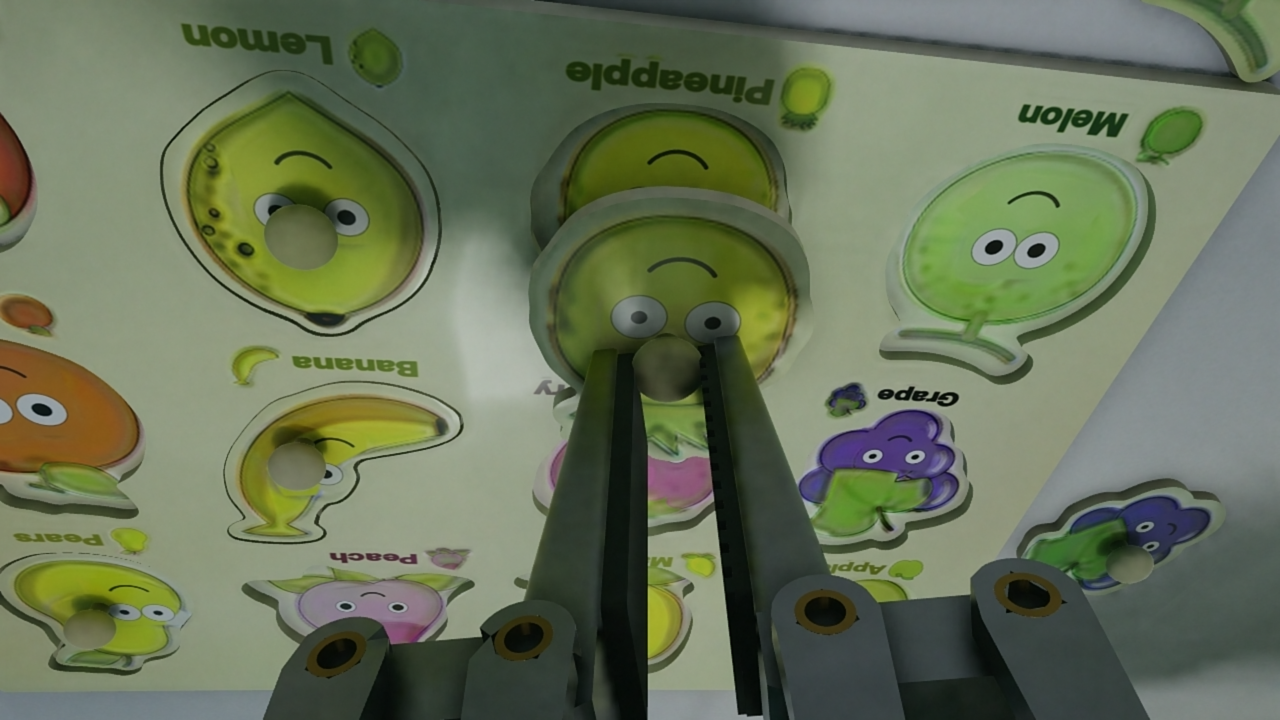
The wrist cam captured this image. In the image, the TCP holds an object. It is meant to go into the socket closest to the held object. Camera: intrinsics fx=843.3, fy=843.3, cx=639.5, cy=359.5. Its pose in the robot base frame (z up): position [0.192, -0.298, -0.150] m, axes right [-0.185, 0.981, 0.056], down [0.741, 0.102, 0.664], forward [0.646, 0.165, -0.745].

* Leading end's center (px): (668, 336)
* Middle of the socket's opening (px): (657, 254)
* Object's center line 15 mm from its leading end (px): (671, 394)
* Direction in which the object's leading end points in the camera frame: [-0.01, -0.68, 0.73]
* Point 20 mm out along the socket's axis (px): (664, 316)
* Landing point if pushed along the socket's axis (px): (659, 263)

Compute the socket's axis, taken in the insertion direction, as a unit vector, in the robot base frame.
[0.00, 0.00, -1.00]

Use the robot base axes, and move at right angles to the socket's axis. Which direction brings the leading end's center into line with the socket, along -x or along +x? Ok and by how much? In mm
-x, 2.2 mm

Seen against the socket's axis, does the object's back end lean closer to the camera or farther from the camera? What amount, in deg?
Farther, 1.0 degrees

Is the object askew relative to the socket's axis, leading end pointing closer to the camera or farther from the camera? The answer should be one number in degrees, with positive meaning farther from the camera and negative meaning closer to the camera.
-1.0

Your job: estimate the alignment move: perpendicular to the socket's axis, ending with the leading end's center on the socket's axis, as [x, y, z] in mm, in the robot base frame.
[-2.2, -0.9, 0.0]

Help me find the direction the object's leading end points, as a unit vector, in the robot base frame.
[-0.03, 0.04, -1.00]

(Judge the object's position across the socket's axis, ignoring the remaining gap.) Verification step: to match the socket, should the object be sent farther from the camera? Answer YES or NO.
NO
